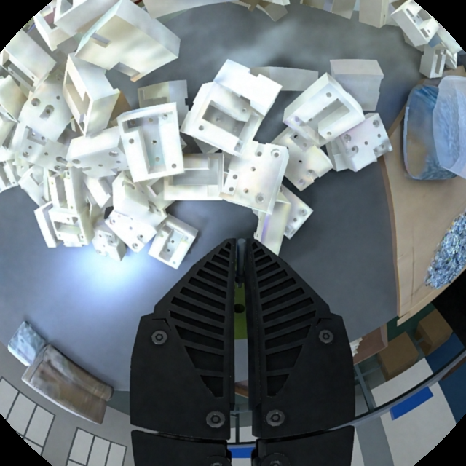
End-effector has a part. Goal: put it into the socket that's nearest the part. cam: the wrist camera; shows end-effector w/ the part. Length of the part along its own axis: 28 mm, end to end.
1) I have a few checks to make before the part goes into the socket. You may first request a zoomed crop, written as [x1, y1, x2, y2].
[160, 220, 290, 350]
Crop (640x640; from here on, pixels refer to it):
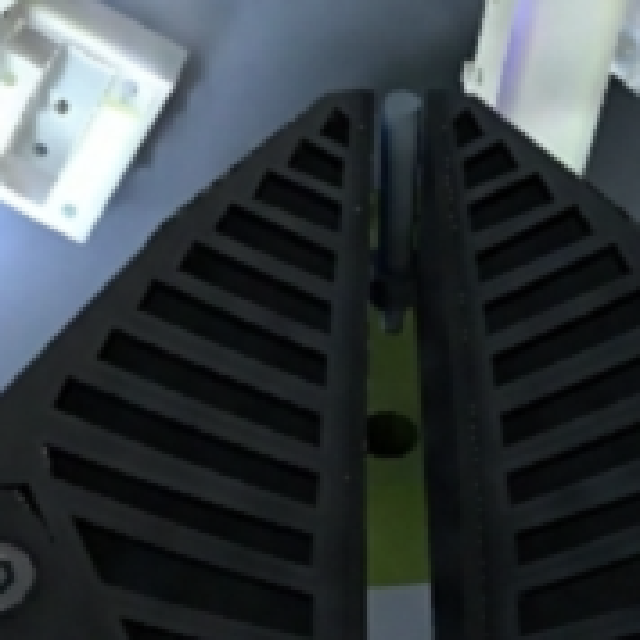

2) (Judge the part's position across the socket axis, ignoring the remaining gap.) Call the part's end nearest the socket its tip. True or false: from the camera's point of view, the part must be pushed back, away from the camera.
True

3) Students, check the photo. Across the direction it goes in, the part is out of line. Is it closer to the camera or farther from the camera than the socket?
Closer

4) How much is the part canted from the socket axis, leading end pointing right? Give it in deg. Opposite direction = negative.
-0.4

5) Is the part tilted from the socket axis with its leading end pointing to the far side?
yes

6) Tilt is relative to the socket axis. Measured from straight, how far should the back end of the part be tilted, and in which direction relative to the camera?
6.0°, away from the camera

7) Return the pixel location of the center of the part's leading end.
(391, 324)

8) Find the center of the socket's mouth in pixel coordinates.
(388, 434)

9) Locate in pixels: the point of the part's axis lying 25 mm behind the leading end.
(402, 131)

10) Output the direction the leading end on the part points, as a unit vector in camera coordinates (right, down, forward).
[-0.02, 0.84, 0.54]

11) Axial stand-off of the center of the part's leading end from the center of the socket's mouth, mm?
24.6 mm

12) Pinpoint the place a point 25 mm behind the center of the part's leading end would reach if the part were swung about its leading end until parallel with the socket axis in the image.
(401, 115)

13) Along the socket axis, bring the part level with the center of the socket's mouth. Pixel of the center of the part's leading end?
(383, 476)
